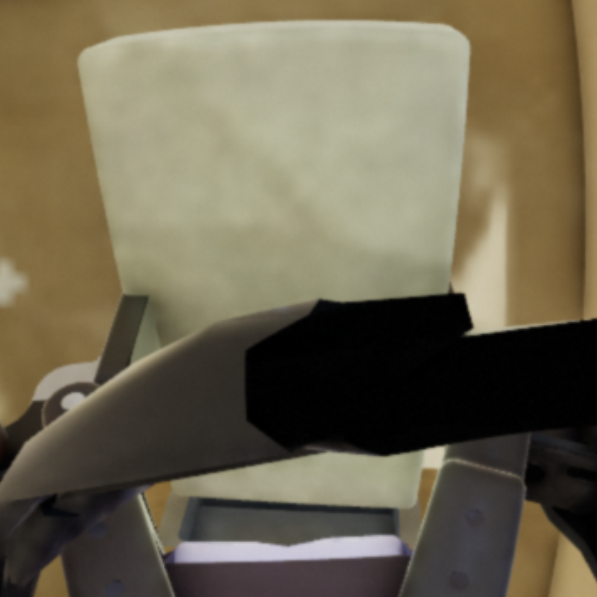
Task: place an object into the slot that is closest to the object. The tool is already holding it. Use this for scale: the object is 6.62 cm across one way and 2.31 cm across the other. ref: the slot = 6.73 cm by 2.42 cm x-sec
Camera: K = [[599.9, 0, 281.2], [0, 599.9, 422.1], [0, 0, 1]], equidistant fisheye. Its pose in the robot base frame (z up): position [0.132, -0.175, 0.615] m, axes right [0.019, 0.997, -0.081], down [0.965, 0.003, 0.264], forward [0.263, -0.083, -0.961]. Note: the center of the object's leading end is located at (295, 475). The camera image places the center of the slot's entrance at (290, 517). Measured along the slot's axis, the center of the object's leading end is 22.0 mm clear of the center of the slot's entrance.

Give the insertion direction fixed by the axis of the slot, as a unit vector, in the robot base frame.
[0.90, 0.00, -0.43]
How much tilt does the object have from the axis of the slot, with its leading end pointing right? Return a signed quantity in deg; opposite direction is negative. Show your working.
Leading end at (295, 475)
50 mm back along its center line: (288, 324)
If it were straight, that would be at (287, 319)
The difference has a component of 0.1 px right
At about 4.44 px/mm, that's 0.1 / 4.44 = 0.0 mm
Its tail end leans asin(0.0 / 50) = 0° that way
Final answer: 0
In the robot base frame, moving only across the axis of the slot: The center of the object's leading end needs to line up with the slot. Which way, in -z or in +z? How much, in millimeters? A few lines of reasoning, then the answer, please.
Move right ≈ -2.3 mm, along [-0.04, 1.00, -0.08]
Move away from the camera ≈ 3.5 mm, along [-0.42, -0.09, -0.90]
z: -2.3 × -0.08 + 3.5 × -0.9 = -3.0 mm
Final answer: -z, 3.0 mm
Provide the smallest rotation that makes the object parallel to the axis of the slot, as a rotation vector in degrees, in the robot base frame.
[0, -2, 0]
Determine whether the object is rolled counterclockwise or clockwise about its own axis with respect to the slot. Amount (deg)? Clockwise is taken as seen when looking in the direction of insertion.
clockwise, 1°
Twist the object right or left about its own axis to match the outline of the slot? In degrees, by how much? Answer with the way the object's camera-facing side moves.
right, 1°
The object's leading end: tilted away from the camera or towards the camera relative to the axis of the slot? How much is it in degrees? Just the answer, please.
away, 2°
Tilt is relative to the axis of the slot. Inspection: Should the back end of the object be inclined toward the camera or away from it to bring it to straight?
The back end should be inclined 2° away from the camera.
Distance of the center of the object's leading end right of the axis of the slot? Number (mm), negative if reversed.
2.3
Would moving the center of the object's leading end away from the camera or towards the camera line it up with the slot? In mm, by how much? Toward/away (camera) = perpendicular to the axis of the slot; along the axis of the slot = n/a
away, 3.5 mm
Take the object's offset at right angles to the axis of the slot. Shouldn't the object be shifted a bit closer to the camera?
No
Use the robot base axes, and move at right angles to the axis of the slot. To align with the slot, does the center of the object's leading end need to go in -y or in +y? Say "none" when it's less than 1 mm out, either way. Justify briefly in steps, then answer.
Move right ≈ -2.3 mm, along [-0.04, 1.00, -0.08]
Move away from the camera ≈ 3.5 mm, along [-0.42, -0.09, -0.90]
y: -2.3 × 1.0 + 3.5 × -0.09 = -2.6 mm
Final answer: -y
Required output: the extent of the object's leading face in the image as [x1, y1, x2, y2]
[173, 441, 414, 512]
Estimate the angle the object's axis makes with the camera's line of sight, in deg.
42°
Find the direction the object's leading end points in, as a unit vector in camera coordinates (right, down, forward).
[0.05, 0.73, 0.68]
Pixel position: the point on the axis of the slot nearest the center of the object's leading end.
(287, 466)
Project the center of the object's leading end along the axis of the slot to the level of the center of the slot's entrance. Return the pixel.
(298, 525)
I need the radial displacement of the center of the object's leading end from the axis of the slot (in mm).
4.2 mm
